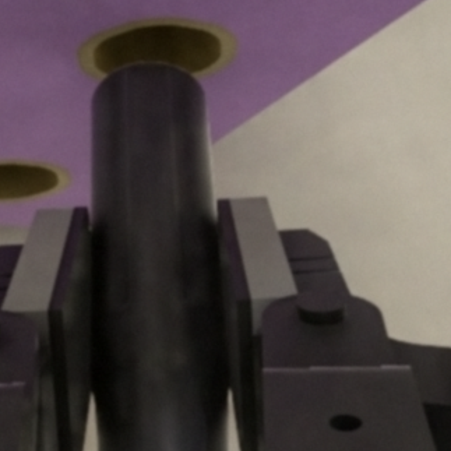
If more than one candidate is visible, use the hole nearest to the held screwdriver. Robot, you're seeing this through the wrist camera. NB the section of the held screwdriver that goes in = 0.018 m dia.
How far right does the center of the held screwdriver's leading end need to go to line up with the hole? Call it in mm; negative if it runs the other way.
+2
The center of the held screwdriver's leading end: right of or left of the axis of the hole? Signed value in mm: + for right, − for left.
-2
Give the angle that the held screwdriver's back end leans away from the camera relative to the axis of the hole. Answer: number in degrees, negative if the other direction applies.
-15.9
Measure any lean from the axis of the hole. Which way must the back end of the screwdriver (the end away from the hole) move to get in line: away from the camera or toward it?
Away from the camera
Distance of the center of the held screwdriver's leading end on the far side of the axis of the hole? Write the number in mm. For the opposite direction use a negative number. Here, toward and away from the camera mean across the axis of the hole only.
0
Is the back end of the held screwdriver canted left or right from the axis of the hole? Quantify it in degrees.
1.4 deg left
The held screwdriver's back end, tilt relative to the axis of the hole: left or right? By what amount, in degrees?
1.4 deg left
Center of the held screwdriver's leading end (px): (148,88)
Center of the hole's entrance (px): (157,54)
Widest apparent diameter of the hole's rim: 129 px
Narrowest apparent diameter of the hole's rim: 55 px
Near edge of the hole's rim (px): (155,25)
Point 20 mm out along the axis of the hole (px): (167,176)
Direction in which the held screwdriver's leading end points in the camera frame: [-0.04, -0.73, 0.69]
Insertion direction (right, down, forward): [-0.08, -0.88, 0.46]
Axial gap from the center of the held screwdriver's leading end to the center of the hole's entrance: 6 mm
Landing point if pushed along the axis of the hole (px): (145,55)
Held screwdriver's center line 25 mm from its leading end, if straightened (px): (160,246)
